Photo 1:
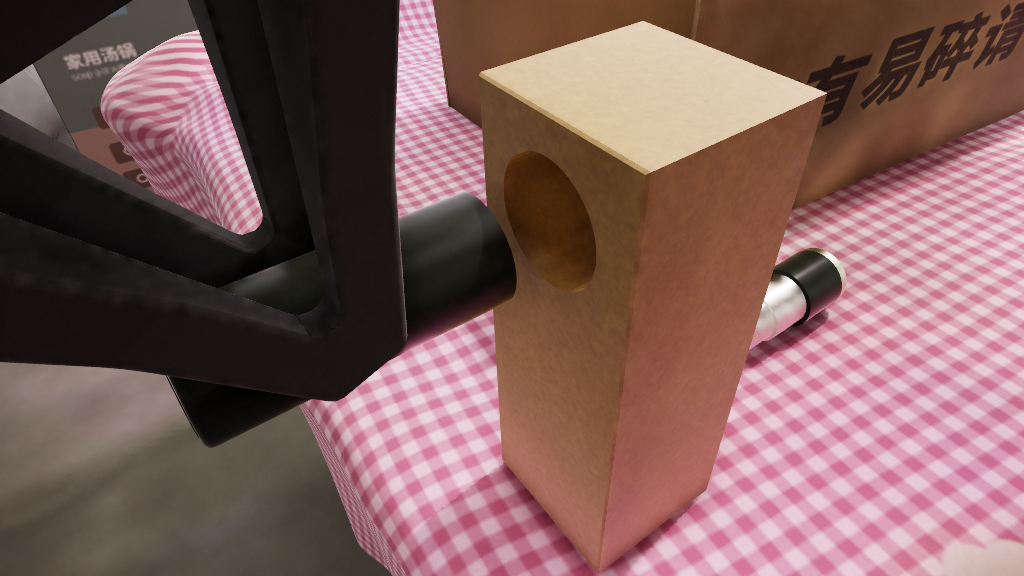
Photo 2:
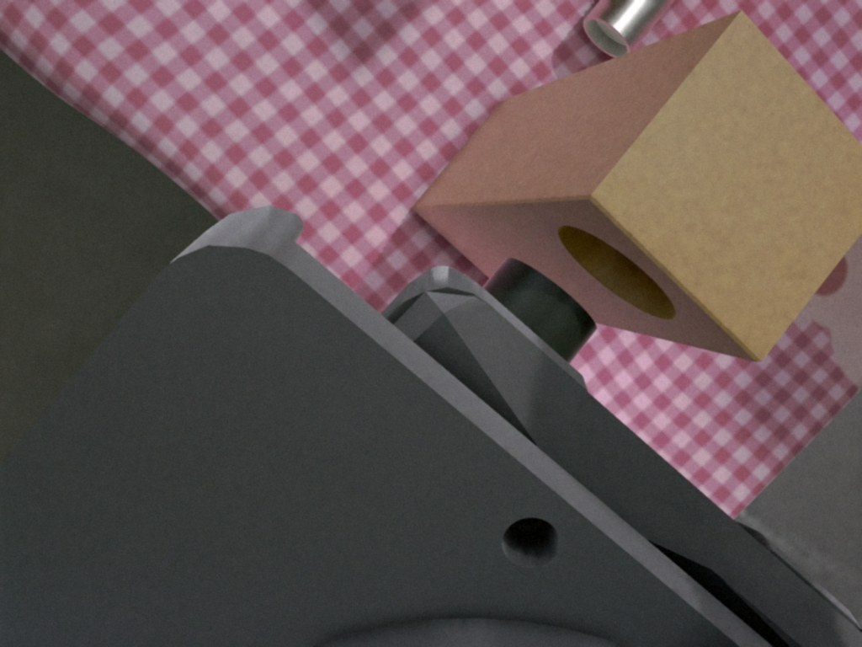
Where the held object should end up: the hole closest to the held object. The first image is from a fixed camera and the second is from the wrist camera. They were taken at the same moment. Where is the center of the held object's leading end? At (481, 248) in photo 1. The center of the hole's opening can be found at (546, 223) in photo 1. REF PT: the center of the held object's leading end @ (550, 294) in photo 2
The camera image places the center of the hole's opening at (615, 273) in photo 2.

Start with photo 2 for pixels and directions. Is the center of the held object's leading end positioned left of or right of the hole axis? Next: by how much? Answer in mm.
7 mm left
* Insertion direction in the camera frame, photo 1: [0.81, -0.40, 0.42]
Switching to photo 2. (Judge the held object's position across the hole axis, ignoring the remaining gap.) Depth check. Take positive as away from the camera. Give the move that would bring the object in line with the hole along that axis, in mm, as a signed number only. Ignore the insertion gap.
-2
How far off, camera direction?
2 mm too far from the camera.
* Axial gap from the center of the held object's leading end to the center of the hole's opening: 10 mm
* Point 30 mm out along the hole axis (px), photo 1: (395, 292)
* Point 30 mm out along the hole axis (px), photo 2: (512, 400)
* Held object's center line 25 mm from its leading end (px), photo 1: (353, 305)
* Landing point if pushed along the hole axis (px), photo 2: (584, 252)
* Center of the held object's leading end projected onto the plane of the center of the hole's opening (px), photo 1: (527, 227)
